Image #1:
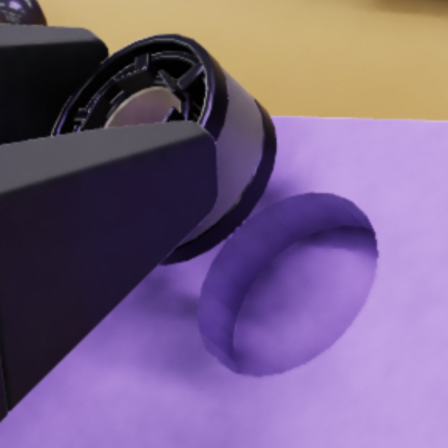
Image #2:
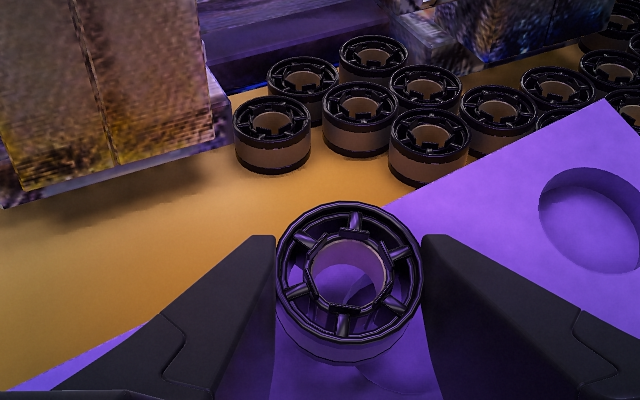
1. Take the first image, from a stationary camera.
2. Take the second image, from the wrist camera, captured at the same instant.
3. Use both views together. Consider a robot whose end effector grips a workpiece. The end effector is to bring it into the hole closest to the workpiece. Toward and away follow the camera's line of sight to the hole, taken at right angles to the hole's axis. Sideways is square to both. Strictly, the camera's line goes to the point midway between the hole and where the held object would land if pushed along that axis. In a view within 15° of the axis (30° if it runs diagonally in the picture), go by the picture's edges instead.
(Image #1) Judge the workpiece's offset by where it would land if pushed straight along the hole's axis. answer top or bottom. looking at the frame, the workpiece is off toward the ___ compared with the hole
top

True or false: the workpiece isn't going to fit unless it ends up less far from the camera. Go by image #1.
True

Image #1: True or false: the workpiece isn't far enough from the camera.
False

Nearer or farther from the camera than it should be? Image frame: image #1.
farther
